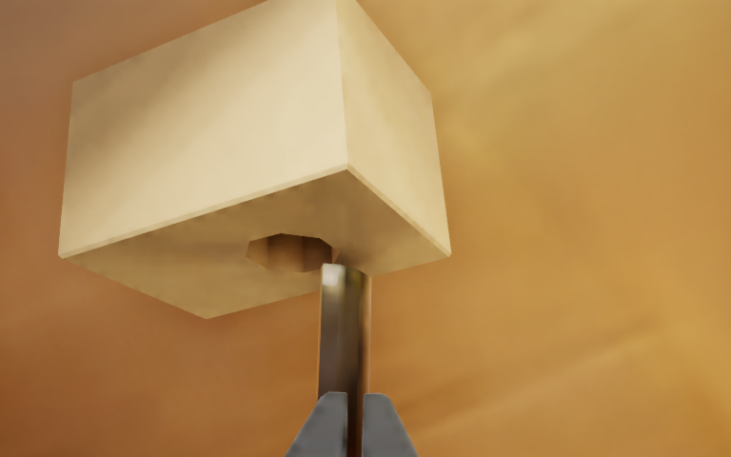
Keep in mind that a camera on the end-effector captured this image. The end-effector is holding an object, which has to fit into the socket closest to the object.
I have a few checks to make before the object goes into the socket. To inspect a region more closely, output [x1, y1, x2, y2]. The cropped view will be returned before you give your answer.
[180, 147, 490, 457]
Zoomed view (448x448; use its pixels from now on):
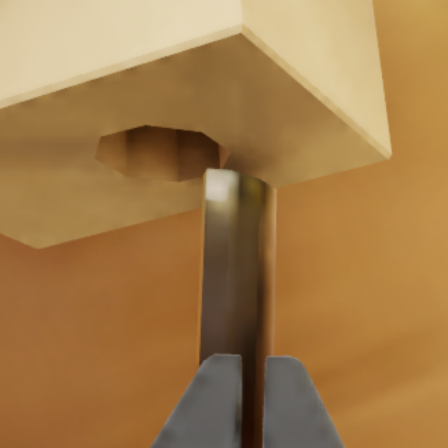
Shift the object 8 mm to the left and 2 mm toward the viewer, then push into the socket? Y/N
No. Tilt the object's rear end 5° to the right and 7° toward the viewer, pivoting on its leading end. Then make that move, and slide it straight in.
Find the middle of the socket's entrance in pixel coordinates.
[163, 155]
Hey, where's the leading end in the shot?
[240, 176]
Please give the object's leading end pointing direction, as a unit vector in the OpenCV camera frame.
[0.02, -0.95, 0.32]
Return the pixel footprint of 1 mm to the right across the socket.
10.0
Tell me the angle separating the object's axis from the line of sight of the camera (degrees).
74°
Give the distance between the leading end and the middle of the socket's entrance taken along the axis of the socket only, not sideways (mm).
2 mm
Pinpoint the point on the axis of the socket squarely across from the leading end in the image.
[163, 173]
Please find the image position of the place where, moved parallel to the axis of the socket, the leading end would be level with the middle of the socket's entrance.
[239, 159]
